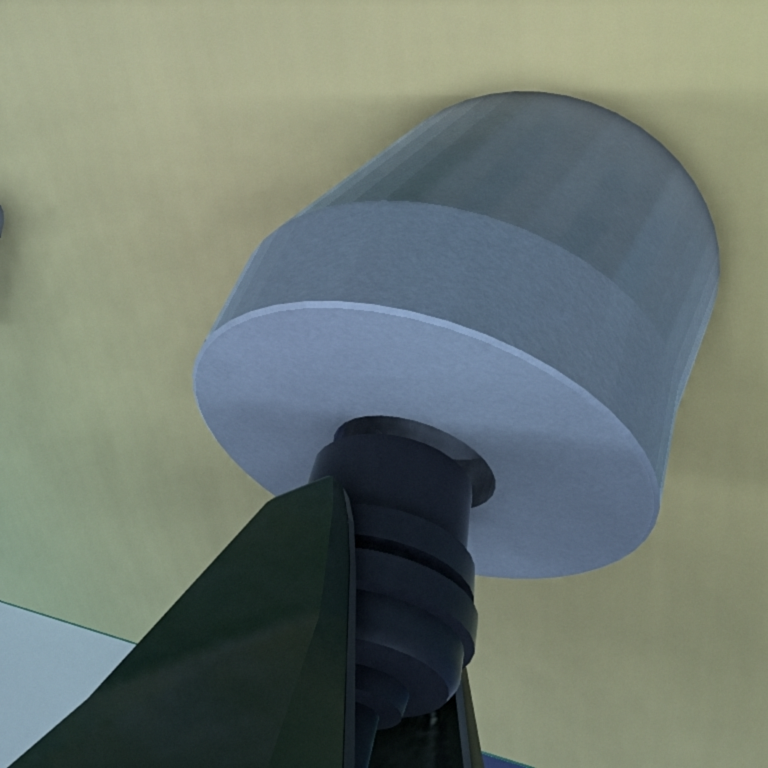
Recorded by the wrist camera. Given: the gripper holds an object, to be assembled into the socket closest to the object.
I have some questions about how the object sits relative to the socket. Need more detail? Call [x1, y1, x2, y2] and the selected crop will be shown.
[170, 340, 590, 760]
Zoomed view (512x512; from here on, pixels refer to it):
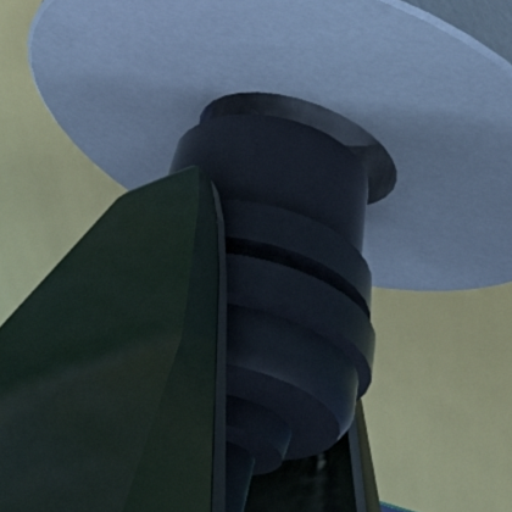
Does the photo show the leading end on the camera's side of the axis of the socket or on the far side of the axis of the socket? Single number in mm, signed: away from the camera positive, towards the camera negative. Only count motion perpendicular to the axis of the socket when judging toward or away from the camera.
-0.1
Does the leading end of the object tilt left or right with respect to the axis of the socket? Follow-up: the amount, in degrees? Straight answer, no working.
7° left
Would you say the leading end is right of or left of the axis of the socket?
Left
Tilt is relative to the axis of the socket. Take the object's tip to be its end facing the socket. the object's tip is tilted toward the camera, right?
no
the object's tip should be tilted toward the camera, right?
yes
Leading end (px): (270, 174)
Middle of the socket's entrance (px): (296, 153)
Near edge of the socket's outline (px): (314, 103)
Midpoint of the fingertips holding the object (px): (196, 282)
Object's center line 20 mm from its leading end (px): (245, 298)
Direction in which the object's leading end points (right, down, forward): [0.17, -0.76, 0.63]
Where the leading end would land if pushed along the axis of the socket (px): (280, 146)
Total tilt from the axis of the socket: 10°
